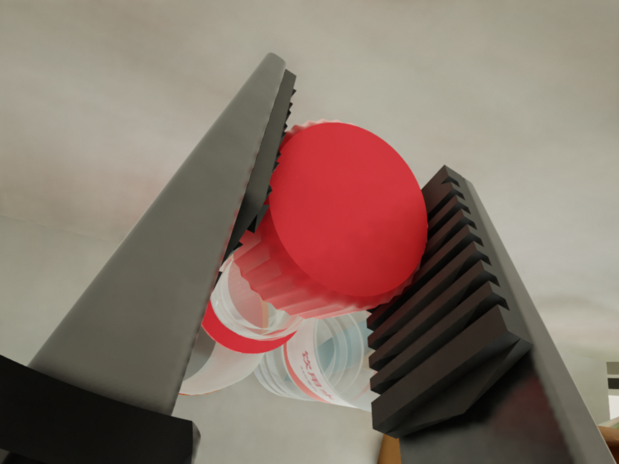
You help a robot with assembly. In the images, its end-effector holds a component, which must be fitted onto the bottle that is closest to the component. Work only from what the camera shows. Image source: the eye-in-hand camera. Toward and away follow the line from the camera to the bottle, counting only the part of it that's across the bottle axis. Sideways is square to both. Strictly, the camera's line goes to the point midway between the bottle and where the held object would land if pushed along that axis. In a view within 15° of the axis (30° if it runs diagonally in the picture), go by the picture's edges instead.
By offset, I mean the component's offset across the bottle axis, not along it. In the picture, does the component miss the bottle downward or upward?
It misses upward in the picture.
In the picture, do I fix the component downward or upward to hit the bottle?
Fix it downward in the picture.
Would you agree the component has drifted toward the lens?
Yes
